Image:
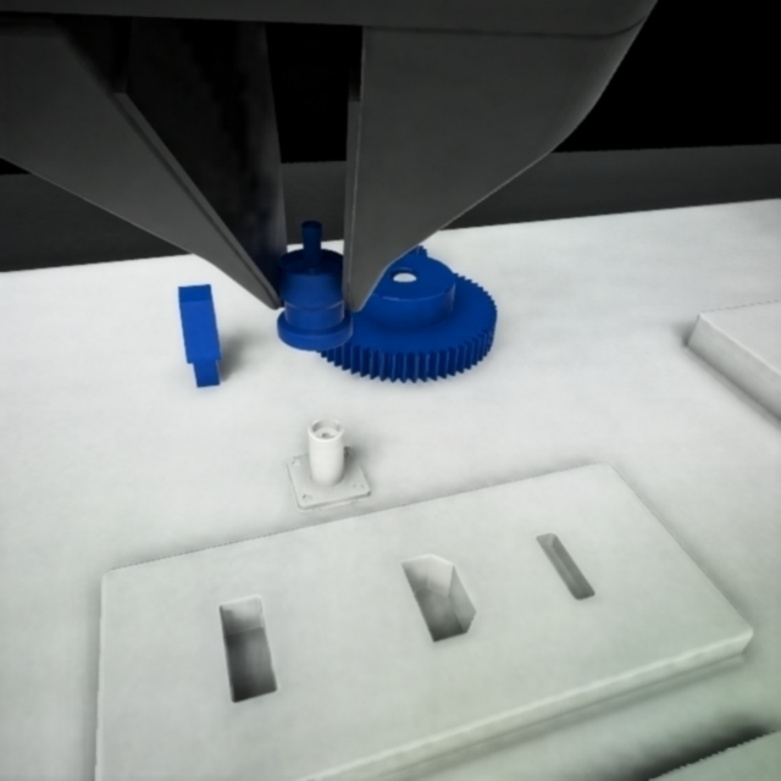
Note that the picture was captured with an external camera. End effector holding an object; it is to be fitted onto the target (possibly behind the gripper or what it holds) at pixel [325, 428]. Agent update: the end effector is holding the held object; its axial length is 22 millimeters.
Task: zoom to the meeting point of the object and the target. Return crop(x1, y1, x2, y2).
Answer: crop(130, 180, 510, 560)
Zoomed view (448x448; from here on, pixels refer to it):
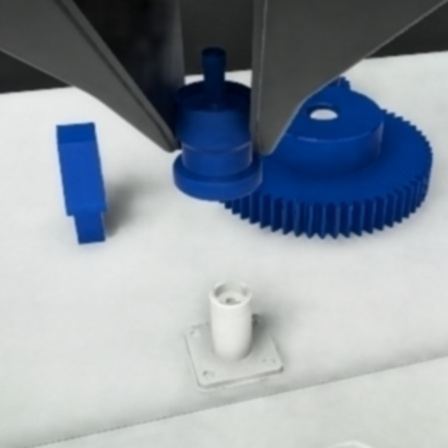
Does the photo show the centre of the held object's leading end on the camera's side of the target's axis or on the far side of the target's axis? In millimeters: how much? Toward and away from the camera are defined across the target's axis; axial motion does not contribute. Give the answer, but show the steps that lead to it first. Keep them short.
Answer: Lower end at [218, 180], target at [230, 292]
Gap along the axis ≈ 32.2 mm
Pushed straight on, it lands at [223, 326]
Its miss has a component of 33.8 px towards the camera
Scale that way ≈ 3.43 px/mm
Offset = 33.8 / 3.43 = 9.9 mm
Answer: Camera's side, 9.9 mm
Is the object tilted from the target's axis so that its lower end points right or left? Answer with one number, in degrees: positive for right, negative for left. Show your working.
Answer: Lower end at [218, 180]
20 mm back along its center line: [213, 61]
If it were straight, that would be at [213, 63]
The difference has a component of 0.2 px left
At about 6.87 px/mm, that's 0.2 / 6.87 = 0.0 mm
Its back end leans asin(0.0 / 20) = 0° that way
Answer: 0
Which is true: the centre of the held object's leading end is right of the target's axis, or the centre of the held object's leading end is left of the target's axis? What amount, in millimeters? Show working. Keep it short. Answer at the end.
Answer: Lower end at [218, 180], target at [230, 292]
Gap along the axis ≈ 32.2 mm
Pushed straight on, it lands at [223, 326]
Its miss has a component of 8.4 px left
Scale that way ≈ 5.22 px/mm
Offset = 8.4 / 5.22 = 1.6 mm
Answer: Left, 1.6 mm
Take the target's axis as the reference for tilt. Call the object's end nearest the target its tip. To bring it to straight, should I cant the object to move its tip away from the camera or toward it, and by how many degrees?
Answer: Tip away from the camera, 2°
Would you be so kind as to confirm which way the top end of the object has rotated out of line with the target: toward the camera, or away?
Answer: Away
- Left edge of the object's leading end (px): [173, 181]
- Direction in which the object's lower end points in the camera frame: [-0.03, 0.82, 0.57]
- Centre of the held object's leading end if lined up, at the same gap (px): [226, 149]
